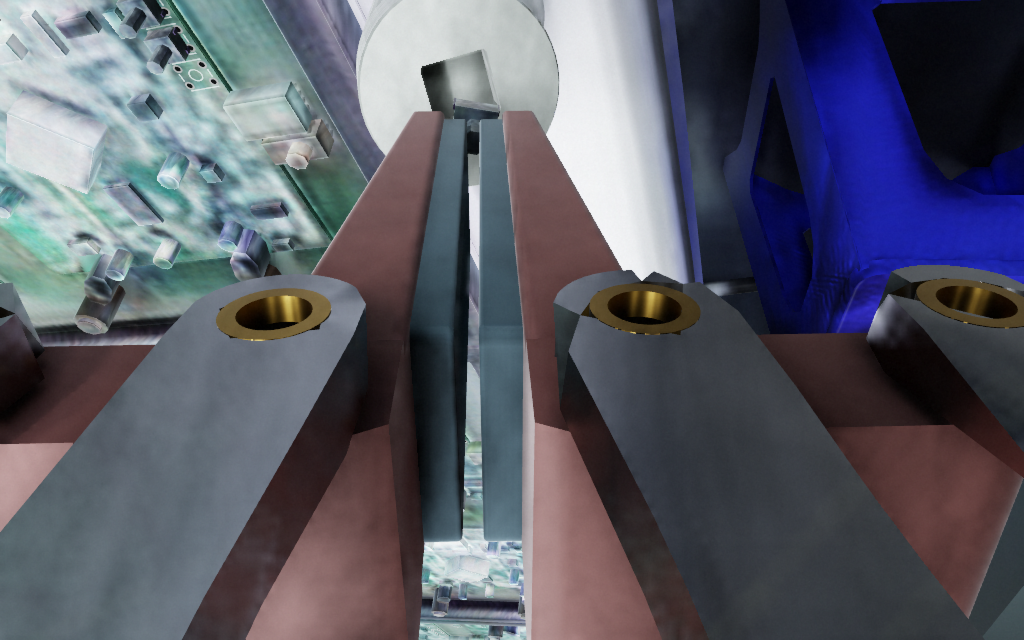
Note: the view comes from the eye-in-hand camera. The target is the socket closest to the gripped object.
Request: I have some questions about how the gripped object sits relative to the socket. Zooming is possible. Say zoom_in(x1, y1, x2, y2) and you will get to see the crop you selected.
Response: zoom_in(340, 20, 530, 210)
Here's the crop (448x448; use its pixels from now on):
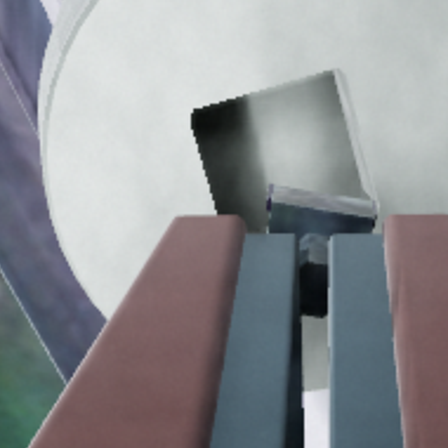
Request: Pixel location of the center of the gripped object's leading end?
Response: [316, 234]
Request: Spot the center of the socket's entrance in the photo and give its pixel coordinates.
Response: [286, 165]
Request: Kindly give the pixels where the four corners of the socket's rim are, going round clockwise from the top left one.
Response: [187, 111], [344, 65], [381, 216], [231, 261]
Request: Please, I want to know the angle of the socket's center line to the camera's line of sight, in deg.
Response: 13°
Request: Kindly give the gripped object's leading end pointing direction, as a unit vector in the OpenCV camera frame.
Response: [-0.04, -0.52, 0.85]
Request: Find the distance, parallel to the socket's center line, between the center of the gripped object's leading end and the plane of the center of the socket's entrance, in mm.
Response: Can't tell exactly from nearly end-on: about 0 to 12 mm. A look from the side would settle it.
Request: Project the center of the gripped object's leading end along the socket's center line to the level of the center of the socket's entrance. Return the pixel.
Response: [302, 212]
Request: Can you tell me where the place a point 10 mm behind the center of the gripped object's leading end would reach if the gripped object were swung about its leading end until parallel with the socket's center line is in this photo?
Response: [342, 274]
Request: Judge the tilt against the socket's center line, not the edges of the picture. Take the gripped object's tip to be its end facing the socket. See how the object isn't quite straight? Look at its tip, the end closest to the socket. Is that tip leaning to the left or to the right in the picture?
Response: Right
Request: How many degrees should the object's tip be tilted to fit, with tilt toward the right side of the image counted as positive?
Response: -9°
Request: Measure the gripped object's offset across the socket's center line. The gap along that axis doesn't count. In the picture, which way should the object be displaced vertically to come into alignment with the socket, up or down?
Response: Up
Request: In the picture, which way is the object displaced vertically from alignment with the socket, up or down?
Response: Down
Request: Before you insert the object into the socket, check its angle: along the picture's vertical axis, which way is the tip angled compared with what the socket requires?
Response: Up
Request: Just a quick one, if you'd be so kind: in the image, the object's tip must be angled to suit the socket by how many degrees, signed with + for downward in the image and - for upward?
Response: +4°
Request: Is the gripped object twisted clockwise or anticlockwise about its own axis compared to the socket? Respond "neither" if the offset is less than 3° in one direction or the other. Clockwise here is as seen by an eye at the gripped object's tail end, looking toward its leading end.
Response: Clockwise
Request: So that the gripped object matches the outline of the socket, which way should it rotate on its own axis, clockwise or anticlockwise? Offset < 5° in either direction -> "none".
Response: Anticlockwise
